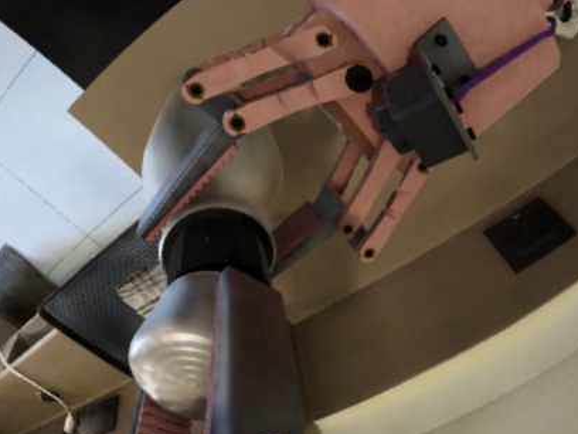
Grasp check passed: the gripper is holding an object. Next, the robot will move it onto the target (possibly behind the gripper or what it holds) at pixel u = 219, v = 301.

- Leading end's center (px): (218, 322)
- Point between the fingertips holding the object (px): (205, 333)
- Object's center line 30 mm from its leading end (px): (195, 385)
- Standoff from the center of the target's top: 0.006 m
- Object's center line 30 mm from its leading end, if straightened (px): (220, 392)
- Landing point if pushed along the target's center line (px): (218, 310)
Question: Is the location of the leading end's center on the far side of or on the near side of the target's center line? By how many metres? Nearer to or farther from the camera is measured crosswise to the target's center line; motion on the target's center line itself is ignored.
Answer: Far side, 0.004 m
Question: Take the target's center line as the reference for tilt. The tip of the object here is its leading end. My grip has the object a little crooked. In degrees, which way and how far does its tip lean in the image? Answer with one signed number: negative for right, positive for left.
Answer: -15°
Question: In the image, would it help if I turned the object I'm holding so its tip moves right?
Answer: No
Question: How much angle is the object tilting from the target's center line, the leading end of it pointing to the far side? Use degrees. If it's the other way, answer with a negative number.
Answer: 5
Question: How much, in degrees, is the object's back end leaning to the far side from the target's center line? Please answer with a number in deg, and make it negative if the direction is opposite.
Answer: -5
